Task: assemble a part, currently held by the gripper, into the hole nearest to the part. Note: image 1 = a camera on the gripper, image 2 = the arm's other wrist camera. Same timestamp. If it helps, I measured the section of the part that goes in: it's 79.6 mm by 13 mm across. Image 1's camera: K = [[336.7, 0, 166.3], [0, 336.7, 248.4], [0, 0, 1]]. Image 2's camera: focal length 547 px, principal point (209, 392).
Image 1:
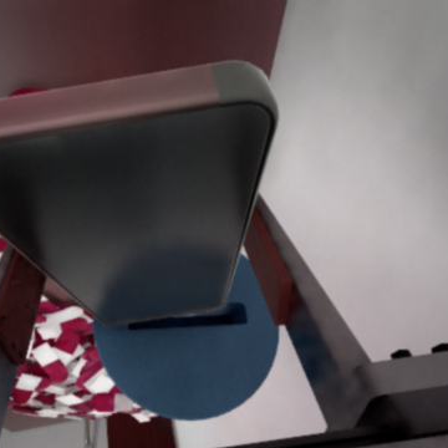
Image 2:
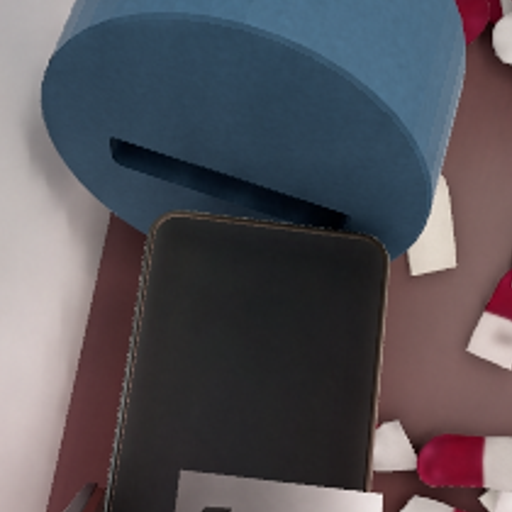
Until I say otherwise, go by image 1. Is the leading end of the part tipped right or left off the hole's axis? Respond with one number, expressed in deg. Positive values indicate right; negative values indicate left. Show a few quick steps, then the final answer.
Leading end at (163, 309)
50 mm back along its center line: (155, 285)
If it were straight, that would be at (171, 286)
The difference has a component of 16.2 px left
At about 1.9 px/mm, that's 16.2 / 1.9 = 8.5 mm
Its rear end leans asin(8.5 / 50) = 10° that way, so its leading end points right
Answer: 10
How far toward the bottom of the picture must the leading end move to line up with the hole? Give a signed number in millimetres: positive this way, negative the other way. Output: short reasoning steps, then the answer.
Leading end at (163, 309), hole at (188, 315)
Gap along the axis ≈ 6.5 mm
Pushed straight in, it lands at (162, 311)
Its miss has a component of 3.4 px toward the top of the picture
Scale that way ≈ 1.46 px/mm
Offset = 3.4 / 1.46 = 2.3 mm
Answer: 2.3
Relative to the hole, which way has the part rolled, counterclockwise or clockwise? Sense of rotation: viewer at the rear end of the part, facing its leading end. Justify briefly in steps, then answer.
Across its leading end, its midline runs from (111, 317) to (215, 301)
Matched to the hole, that would run from (111, 313) to (216, 304)
So it's rolled about 4° counterclockwise
Answer: counterclockwise
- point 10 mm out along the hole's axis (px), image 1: (190, 312)
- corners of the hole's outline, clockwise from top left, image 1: (127, 307), (244, 302), (248, 323), (127, 330)
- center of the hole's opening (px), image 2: (228, 189)
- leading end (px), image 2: (270, 227)
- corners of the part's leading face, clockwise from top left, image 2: (166, 205), (378, 232), (367, 248), (169, 222)
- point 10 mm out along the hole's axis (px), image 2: (220, 215)
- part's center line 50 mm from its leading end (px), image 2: (252, 372)
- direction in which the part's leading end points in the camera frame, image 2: [0.13, -0.98, 0.16]
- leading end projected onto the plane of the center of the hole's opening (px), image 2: (275, 210)
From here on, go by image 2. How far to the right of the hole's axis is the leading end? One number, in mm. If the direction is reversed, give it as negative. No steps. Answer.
17.0
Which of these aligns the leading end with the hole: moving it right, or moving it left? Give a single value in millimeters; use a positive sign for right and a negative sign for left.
-17.0
